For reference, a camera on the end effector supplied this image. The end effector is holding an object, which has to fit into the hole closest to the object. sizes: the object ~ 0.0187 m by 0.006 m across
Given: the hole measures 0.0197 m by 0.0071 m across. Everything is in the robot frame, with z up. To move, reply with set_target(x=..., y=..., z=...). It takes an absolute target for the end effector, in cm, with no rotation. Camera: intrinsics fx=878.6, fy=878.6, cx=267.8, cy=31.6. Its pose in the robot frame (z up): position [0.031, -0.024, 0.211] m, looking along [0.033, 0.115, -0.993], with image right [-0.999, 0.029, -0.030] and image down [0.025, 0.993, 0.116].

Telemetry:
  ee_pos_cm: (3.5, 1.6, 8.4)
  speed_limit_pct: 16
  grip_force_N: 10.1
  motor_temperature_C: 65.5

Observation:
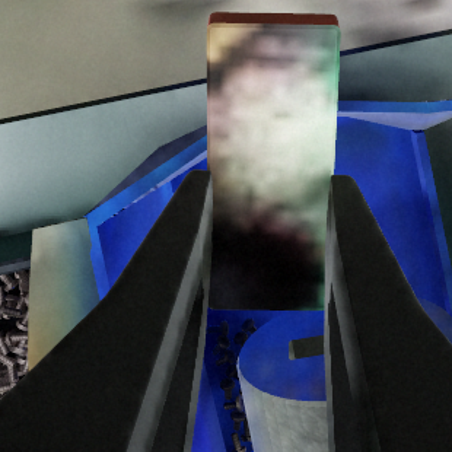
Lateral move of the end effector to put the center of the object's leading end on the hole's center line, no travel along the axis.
set_target(x=2.4, y=1.4, z=7.5)
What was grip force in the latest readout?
10.1 N
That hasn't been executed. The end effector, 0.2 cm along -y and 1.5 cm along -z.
set_target(x=3.5, y=1.4, z=6.9)
